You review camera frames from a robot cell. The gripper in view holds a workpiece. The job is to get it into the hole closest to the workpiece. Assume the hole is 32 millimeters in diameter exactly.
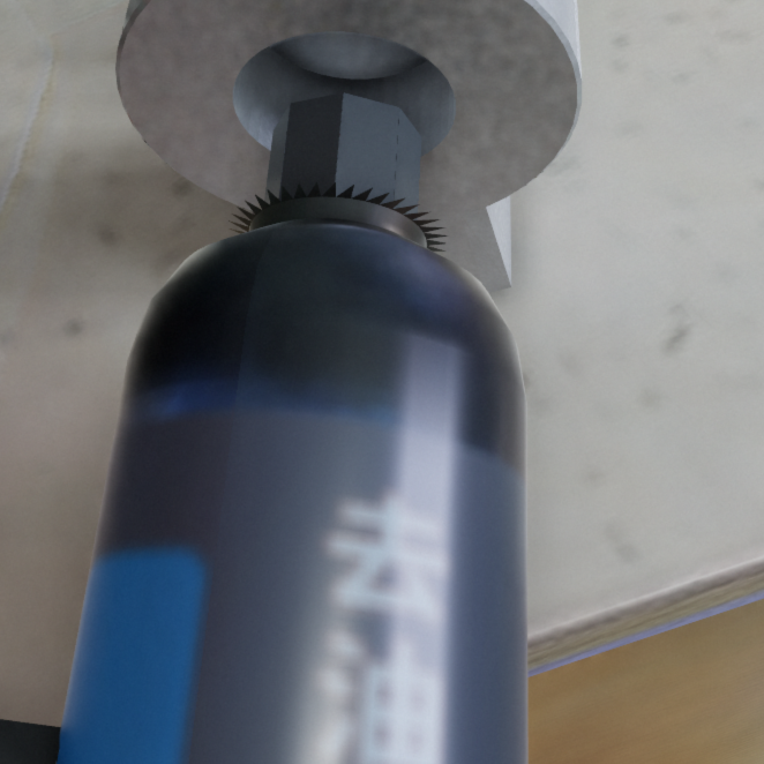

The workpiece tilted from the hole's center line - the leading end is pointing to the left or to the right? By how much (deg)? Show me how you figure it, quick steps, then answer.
Leading end at (346, 133)
50 mm back along its center line: (314, 489)
If it were straight, that would be at (315, 477)
The difference has a component of 0.6 px to the left
At about 8.53 px/mm, that's 0.6 / 8.53 = 0.1 mm
Its rear end leans asin(0.1 / 50) = 0° that way
Answer: 0 degrees
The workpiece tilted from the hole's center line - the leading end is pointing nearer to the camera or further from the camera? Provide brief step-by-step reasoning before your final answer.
Leading end at (346, 133)
50 mm back along its center line: (314, 489)
If it were straight, that would be at (315, 477)
The difference has a component of 15.0 px further from the camera
At about 2.98 px/mm, that's 15.0 / 2.98 = 5.0 mm
Its rear end leans asin(5.0 / 50) = 6° that way, so its leading end points nearer to the camera
Answer: nearer
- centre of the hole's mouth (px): (343, 107)
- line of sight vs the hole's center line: 51 degrees
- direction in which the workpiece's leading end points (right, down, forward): [0.11, -0.87, 0.48]
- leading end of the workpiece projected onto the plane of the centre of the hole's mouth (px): (349, 107)
